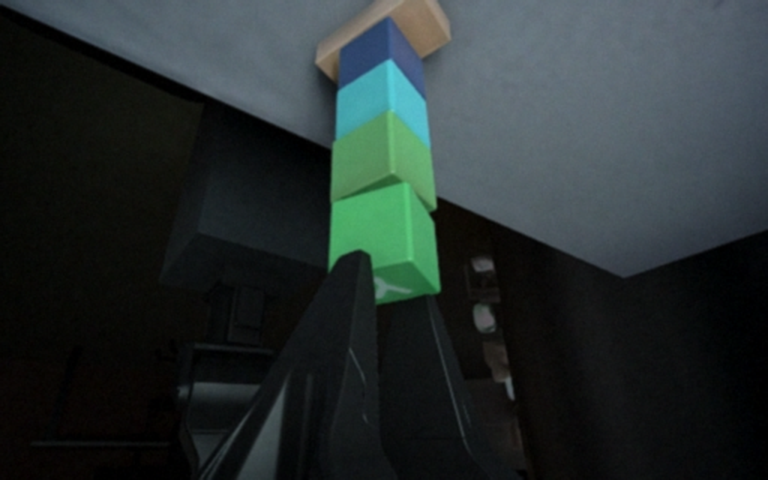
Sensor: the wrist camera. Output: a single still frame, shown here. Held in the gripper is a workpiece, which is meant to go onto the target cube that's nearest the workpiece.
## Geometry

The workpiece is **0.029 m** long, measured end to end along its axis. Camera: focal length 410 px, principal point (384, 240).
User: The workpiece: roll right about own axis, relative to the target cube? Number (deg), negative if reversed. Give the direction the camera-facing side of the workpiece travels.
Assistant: +13

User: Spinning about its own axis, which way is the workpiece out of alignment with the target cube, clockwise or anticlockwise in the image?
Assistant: It's out clockwise.

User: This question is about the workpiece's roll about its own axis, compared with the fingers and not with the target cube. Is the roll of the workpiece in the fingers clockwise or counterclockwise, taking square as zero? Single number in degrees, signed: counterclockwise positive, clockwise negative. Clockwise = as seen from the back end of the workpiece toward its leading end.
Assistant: -15

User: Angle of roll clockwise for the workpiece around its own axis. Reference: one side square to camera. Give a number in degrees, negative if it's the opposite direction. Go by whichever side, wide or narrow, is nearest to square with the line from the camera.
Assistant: -23

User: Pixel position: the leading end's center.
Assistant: (384, 212)

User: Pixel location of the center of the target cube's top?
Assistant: (384, 207)

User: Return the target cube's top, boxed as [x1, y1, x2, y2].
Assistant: [327, 171, 439, 234]

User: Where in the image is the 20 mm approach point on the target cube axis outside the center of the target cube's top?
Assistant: (386, 255)

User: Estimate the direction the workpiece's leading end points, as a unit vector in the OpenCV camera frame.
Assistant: [-0.02, -0.87, 0.49]

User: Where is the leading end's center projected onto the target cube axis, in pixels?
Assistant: (384, 211)

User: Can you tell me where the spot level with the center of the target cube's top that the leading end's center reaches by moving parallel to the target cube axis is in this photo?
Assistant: (384, 207)
